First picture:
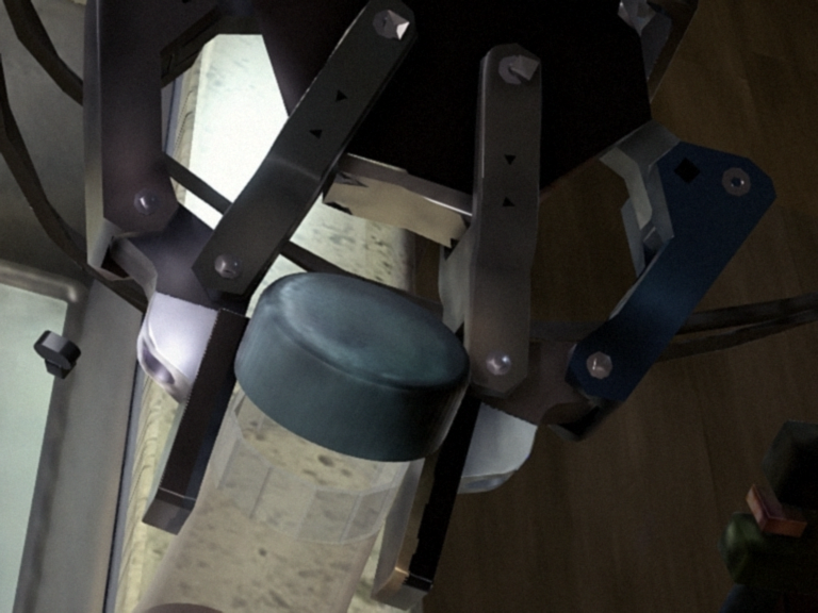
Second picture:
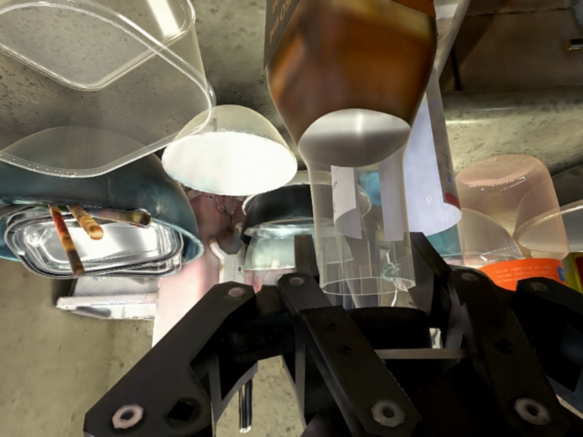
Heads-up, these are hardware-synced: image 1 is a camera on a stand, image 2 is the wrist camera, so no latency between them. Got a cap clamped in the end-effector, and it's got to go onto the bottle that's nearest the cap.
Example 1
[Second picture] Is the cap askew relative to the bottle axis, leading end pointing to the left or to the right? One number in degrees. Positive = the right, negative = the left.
-1
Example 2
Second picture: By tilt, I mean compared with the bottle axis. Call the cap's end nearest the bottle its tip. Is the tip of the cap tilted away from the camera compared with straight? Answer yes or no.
yes
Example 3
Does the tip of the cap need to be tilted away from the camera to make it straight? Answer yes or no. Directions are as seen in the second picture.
no
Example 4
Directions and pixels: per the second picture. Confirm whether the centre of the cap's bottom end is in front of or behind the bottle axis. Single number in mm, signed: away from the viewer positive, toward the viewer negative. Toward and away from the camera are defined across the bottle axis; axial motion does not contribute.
3.4
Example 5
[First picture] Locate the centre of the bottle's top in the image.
(318, 435)
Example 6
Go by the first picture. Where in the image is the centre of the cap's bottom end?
(339, 398)
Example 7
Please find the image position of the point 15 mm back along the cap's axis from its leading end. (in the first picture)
(367, 329)
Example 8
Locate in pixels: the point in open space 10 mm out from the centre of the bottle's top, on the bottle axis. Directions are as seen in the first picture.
(336, 391)
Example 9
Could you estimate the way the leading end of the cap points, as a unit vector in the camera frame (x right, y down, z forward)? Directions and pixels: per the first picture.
[-0.35, 0.84, 0.41]
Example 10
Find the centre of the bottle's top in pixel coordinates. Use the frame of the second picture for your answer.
(365, 287)
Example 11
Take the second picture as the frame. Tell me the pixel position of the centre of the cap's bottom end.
(368, 318)
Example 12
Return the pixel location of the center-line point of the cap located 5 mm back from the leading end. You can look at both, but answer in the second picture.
(370, 332)
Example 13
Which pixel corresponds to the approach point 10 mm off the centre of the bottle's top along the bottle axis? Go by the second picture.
(368, 315)
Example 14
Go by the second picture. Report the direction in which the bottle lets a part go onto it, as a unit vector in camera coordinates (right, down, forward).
[-0.02, -0.94, 0.34]
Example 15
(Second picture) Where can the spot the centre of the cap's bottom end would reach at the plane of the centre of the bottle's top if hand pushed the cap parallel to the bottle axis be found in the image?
(366, 288)
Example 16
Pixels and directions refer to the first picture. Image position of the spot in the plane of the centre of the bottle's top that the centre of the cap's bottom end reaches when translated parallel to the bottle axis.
(320, 445)
